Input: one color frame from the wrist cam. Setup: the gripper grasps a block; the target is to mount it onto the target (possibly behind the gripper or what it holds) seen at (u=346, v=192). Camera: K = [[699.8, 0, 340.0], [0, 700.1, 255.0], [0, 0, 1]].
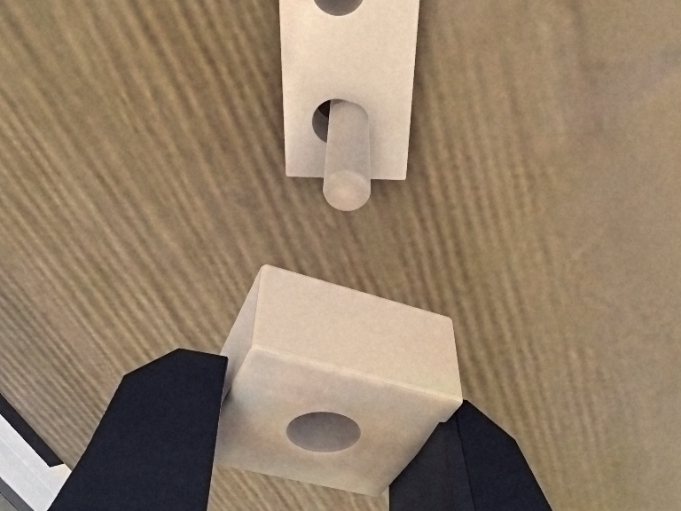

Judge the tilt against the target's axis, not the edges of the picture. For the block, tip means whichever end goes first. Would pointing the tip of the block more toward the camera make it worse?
Yes

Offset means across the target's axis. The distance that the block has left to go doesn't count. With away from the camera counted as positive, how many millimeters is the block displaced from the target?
7.7 mm

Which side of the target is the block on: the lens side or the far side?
the far side

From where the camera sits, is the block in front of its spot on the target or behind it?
behind

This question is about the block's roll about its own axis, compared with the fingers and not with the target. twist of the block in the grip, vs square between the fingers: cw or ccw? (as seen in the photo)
cw

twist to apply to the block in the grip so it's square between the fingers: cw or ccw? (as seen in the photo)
ccw

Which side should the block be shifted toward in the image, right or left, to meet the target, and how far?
Right, 2.6 mm

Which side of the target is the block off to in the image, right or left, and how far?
Left, 2.6 mm
